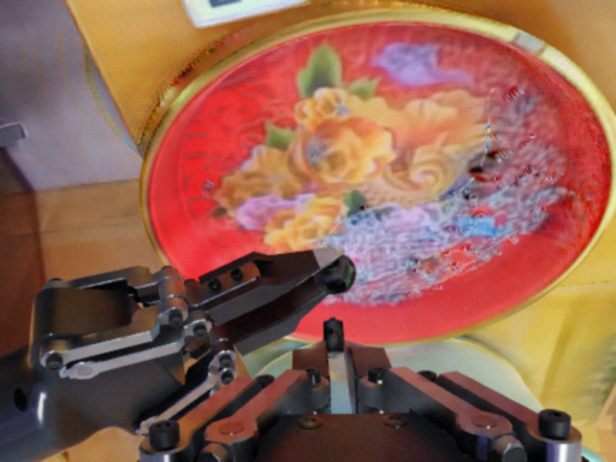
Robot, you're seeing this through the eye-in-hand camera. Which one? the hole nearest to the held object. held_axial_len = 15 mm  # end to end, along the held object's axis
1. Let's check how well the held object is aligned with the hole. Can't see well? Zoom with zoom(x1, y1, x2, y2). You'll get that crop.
zoom(270, 260, 400, 390)
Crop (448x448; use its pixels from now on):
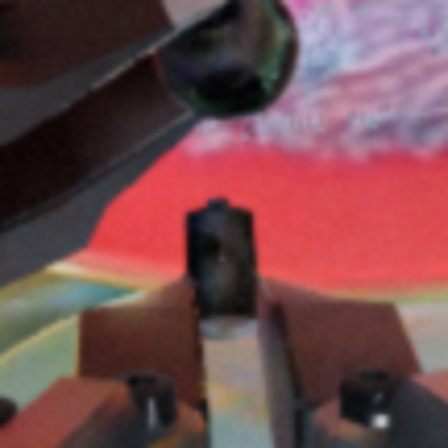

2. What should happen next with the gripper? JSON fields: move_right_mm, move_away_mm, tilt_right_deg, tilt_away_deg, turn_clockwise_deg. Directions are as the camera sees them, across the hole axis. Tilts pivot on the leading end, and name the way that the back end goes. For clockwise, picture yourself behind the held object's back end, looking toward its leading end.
{"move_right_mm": 1.7, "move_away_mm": 0.2, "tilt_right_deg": -1, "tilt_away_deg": -13, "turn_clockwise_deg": 0}
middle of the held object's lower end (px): (218, 200)
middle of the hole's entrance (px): (228, 92)
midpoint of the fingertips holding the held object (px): (221, 288)
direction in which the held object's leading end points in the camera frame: [-0.03, -0.88, 0.48]
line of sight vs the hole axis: 54°

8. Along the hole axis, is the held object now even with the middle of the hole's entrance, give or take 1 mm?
no
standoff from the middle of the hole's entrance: 0.0156 m
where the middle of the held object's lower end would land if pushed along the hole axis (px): (215, 91)
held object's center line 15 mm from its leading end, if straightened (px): (221, 313)
